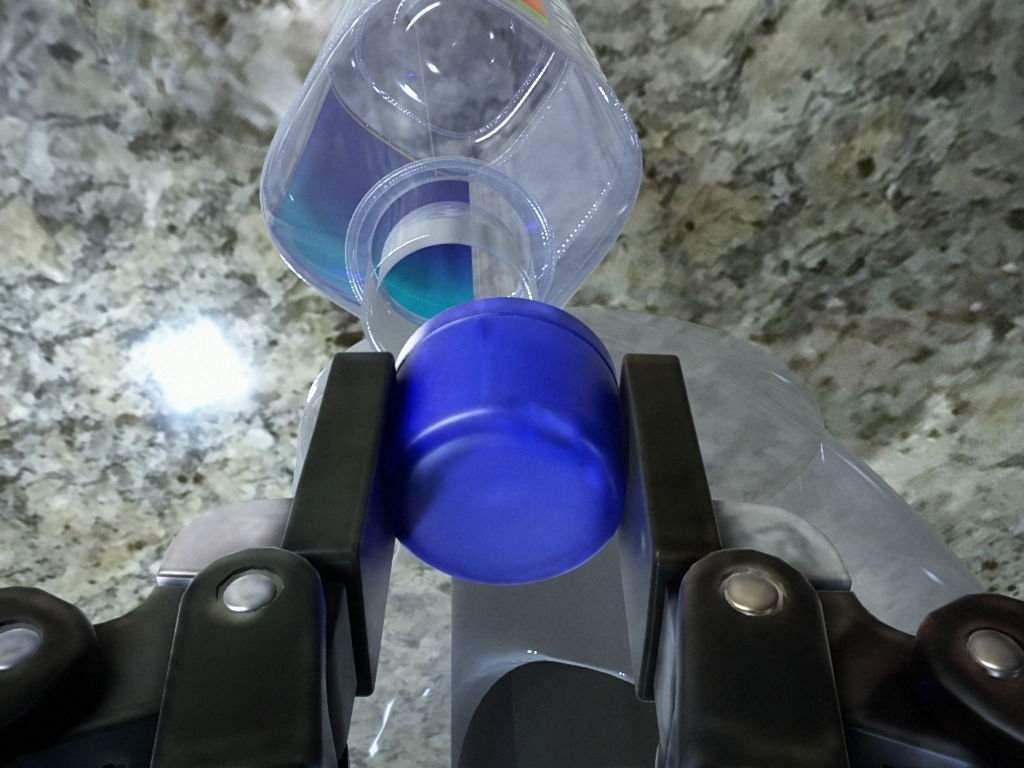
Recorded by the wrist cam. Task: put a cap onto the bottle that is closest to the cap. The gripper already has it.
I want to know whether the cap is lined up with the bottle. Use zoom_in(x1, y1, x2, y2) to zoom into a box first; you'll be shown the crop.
zoom_in(260, 140, 690, 570)
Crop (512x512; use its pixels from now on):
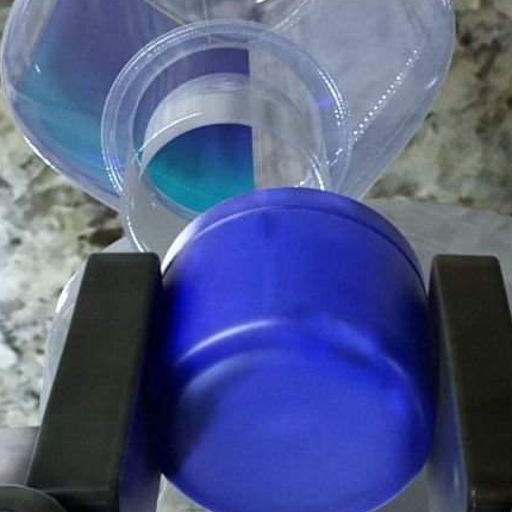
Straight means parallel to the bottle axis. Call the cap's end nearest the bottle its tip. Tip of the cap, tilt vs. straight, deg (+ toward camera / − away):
5°
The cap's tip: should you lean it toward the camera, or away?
away
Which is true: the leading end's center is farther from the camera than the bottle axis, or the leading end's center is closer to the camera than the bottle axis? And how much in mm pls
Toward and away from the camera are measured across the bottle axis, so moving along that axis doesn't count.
Farther, 7.3 mm
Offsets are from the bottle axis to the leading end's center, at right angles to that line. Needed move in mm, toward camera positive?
7.3 mm
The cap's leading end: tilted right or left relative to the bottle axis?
Right
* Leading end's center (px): (291, 300)
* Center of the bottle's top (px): (227, 208)
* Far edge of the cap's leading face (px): (294, 401)
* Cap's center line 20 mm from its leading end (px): (289, 418)
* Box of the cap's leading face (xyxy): [157, 184, 425, 401]
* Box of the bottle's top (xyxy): [119, 108, 333, 298]
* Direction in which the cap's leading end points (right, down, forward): [0.00, -0.59, 0.81]
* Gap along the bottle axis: 9.5 mm
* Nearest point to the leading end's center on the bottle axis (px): (227, 247)
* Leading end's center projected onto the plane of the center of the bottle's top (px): (288, 259)
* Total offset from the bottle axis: 10.1 mm
